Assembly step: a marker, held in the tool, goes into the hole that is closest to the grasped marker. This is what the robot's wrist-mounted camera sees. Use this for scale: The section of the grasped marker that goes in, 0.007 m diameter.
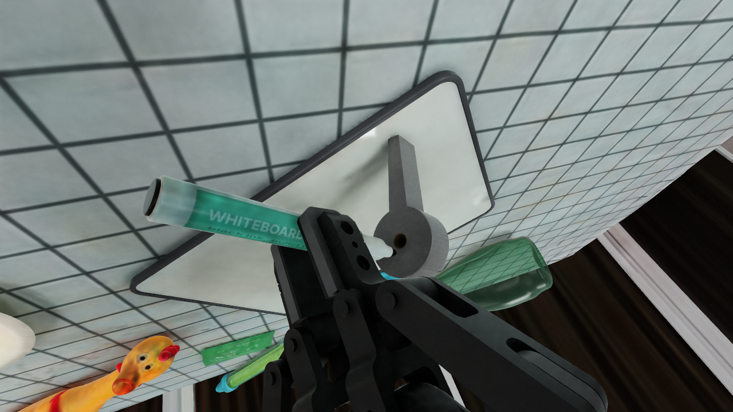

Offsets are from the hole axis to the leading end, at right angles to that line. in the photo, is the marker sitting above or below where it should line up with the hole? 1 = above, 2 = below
2

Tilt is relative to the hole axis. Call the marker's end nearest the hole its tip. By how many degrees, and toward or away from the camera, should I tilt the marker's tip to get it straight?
4.4 degrees, away from the camera.

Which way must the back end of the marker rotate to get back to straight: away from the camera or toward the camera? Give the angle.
Toward the camera, 4.4°

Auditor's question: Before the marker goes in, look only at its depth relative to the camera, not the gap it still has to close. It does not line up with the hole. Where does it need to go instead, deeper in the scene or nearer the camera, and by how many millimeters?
Deeper in the scene, 2.0 mm

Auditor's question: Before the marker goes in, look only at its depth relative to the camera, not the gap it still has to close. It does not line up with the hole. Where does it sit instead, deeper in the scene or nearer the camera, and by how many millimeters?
Nearer the camera, 2.0 mm
